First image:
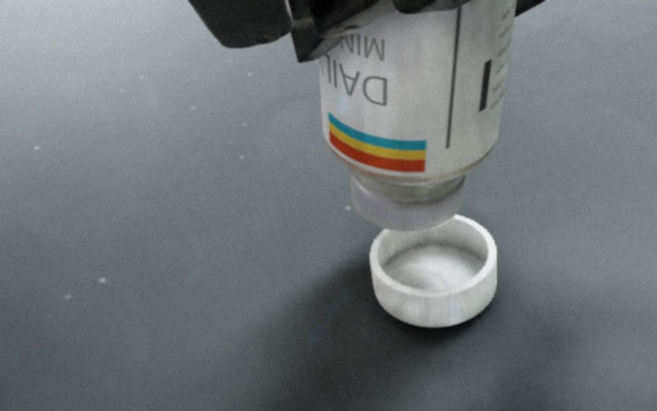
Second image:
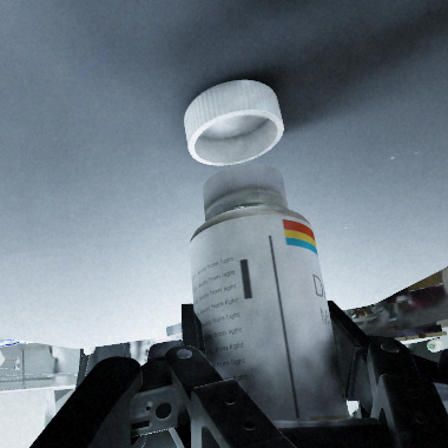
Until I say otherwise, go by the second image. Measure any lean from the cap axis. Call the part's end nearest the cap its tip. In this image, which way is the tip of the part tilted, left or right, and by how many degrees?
Right, 2.7 degrees
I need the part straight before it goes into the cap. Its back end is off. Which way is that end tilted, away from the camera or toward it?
Toward the camera.
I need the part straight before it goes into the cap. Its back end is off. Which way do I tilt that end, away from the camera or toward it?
Away from the camera.
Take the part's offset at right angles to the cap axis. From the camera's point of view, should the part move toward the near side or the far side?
Toward the near side.
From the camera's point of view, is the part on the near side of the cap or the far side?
The far side.
